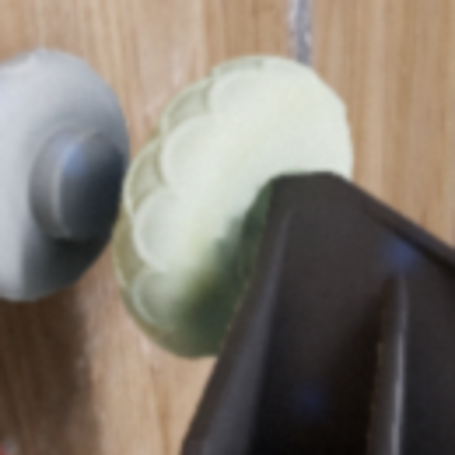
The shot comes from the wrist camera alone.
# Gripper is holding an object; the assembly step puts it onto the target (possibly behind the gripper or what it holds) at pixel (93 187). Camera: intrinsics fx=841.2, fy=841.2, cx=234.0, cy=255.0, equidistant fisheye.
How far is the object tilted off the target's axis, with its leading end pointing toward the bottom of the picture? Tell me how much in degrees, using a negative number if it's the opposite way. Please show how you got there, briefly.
Leading end at [214, 198]
10 mm back along its center line: [249, 214]
If it were straight, that would be at [253, 206]
The difference has a component of 8.3 px toward the bottom of the picture
At about 4.71 px/mm, that's 8.3 / 4.71 = 1.8 mm
Its rear end leans asin(1.8 / 10) = 10° that way, so its leading end points toward the top of the picture
Final answer: -10
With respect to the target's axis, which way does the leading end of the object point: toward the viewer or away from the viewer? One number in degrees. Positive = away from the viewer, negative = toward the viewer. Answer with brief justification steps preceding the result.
Leading end at [214, 198]
10 mm back along its center line: [249, 214]
If it were straight, that would be at [253, 206]
The difference has a component of 1.9 px toward the viewer
At about 2.26 px/mm, that's 1.9 / 2.26 = 0.8 mm
Its rear end leans asin(0.8 / 10) = 5° that way, so its leading end points away from the viewer
Final answer: 5
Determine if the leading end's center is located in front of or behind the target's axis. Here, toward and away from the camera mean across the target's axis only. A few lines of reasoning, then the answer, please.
Leading end at [214, 198], target at [93, 187]
Gap along the axis ≈ 29.6 mm
Pushed straight on, it lands at [110, 178]
Its miss has a component of 14.1 px away from the viewer
Scale that way ≈ 2.67 px/mm
Offset = 14.1 / 2.67 = 5.3 mm
Final answer: behind
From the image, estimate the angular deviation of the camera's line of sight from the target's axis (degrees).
50°
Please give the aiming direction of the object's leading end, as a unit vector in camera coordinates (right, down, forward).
[-0.76, -0.37, 0.54]
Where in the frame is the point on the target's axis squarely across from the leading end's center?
[198, 209]
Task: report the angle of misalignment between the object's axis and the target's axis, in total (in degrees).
11°
